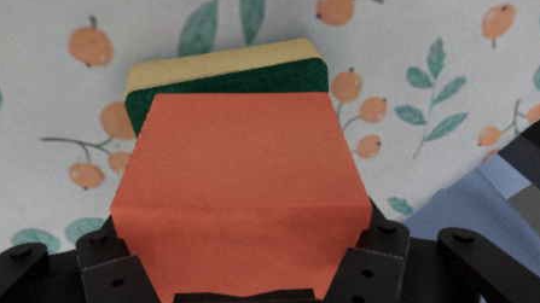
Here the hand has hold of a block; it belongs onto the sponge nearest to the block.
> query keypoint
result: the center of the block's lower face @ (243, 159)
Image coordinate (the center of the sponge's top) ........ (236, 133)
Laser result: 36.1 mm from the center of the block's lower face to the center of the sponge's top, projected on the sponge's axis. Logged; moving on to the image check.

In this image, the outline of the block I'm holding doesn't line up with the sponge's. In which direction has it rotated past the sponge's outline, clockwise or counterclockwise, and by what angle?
Clockwise, 7.8°.
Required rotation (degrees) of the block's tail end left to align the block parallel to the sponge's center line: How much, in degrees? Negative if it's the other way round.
-6.0
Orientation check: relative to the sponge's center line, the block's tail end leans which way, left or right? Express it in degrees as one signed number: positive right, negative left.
-6.0
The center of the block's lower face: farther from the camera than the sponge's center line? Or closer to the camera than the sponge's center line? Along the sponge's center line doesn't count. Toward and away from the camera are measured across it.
closer
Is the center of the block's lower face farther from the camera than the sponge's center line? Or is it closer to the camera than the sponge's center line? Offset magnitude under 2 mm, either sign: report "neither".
closer
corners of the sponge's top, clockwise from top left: (120, 96), (329, 58), (332, 163), (156, 197)
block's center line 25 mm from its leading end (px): (244, 196)
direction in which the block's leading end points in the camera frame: [-0.03, -0.54, 0.84]
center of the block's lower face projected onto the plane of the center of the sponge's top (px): (235, 120)
